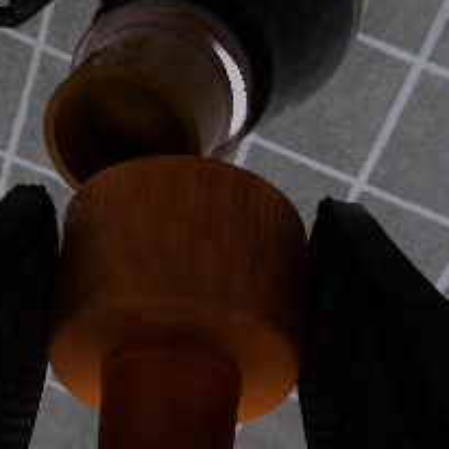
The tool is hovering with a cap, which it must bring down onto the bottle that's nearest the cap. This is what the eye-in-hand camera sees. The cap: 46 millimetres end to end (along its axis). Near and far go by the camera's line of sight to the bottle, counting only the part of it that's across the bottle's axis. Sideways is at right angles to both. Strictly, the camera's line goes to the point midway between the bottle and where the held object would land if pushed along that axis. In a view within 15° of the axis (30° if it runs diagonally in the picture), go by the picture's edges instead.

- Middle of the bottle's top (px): (120, 142)
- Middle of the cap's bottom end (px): (184, 236)
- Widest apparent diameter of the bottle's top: 168 px
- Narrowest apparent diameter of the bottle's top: 138 px
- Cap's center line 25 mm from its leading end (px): (166, 413)
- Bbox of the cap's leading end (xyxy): [63, 152, 306, 306]
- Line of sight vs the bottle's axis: 33.9°
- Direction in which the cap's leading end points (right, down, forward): [0.07, -0.68, 0.73]
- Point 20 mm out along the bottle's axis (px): (68, 210)
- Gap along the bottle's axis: 16.7 mm
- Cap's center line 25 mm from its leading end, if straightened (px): (119, 361)

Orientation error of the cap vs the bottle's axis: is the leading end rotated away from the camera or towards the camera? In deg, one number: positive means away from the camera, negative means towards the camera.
-10.8

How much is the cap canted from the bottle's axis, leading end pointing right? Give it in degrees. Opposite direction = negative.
-18.3

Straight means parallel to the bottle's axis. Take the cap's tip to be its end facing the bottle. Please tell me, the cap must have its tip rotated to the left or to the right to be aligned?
To the right.

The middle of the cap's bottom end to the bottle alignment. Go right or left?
Left

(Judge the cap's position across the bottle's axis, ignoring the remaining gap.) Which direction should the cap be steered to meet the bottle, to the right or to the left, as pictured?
It should be steered to the left.
